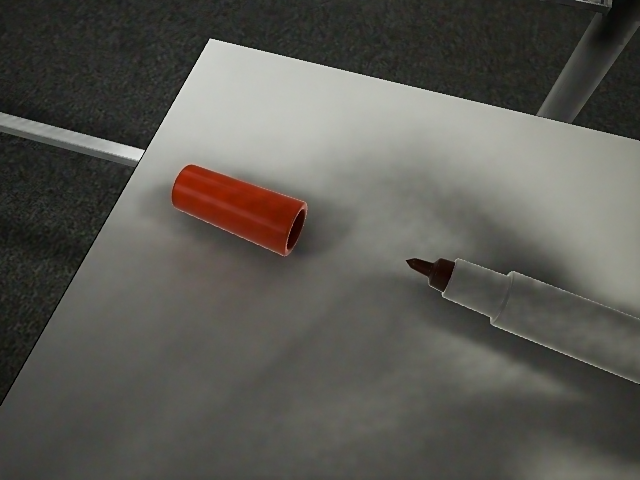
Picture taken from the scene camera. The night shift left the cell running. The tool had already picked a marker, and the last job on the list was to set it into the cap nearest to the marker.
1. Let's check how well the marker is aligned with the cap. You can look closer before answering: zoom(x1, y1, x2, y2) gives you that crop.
zoom(250, 90, 560, 400)
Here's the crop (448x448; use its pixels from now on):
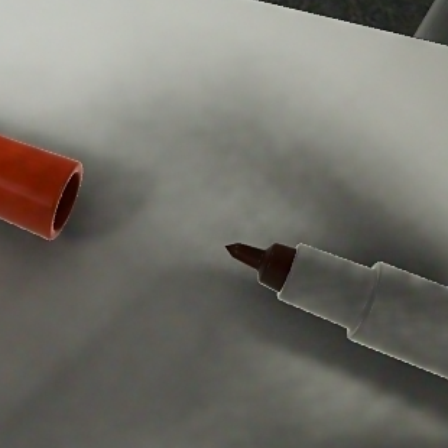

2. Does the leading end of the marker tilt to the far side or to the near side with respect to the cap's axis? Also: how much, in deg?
0°

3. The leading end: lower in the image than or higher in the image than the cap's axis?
higher

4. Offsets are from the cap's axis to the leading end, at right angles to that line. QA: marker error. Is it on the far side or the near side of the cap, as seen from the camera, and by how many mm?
Near side, 3 mm
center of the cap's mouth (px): [67, 201]
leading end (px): [224, 246]
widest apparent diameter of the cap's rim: 61 px
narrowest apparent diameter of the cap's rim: 13 px
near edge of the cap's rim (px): [60, 199]
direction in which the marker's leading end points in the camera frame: [-0.92, -0.36, 0.16]
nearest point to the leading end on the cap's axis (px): [219, 260]
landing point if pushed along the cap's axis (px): [68, 186]
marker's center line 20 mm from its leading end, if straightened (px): [330, 286]
